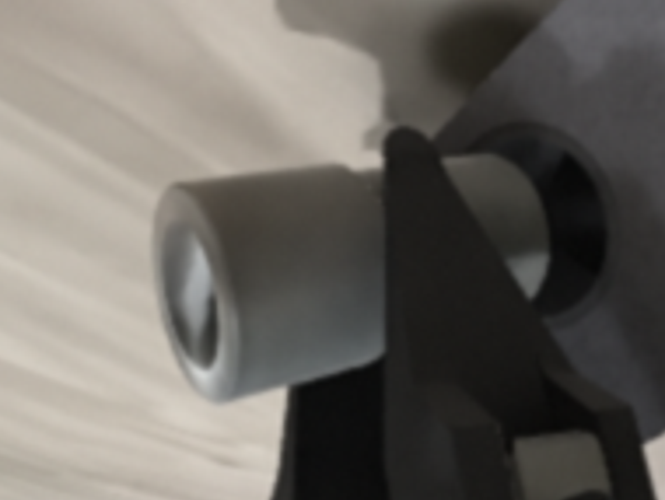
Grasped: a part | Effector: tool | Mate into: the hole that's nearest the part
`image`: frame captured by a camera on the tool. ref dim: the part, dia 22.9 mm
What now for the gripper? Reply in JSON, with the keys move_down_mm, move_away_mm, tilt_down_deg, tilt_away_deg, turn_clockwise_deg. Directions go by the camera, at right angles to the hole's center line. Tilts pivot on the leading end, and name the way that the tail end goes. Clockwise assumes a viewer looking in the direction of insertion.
{"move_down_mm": 0.5, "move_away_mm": -3.4, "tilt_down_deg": 2, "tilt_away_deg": -11, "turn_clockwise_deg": 0}
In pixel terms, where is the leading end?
(493, 232)
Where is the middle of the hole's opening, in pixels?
(526, 228)
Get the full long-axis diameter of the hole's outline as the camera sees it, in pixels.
183 px
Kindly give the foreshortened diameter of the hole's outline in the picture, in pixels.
150 px
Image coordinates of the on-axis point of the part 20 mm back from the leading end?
(365, 259)
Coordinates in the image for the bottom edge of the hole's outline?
(548, 317)
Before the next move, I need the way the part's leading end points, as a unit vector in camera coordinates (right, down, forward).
[0.79, -0.16, 0.59]
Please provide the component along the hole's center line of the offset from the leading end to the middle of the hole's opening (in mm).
2.6 mm
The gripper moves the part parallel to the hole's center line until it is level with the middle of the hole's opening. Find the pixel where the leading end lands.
(505, 230)
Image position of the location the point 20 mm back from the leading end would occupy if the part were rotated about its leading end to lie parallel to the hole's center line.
(387, 259)
